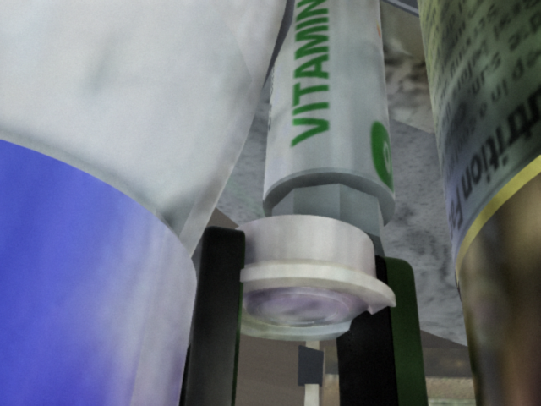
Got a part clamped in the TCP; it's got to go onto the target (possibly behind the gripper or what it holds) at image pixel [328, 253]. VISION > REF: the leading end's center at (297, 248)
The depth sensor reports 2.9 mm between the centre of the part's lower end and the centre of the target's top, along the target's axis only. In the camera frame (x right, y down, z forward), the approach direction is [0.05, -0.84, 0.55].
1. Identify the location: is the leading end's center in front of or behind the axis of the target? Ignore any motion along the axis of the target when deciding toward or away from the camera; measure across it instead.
in front
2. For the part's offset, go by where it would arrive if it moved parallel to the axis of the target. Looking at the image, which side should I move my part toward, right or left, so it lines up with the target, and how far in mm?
Right, 6.0 mm
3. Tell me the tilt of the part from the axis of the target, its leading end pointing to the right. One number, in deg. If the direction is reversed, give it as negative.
-1
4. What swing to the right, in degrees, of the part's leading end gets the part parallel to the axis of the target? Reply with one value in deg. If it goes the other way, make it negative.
1
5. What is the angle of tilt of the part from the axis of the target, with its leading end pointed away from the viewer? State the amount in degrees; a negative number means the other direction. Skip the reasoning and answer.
-3
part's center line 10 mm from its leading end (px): (297, 298)
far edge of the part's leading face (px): (298, 277)
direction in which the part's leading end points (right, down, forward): [0.02, -0.87, 0.50]
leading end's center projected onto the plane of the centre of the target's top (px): (298, 235)
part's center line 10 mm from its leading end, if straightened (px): (296, 296)
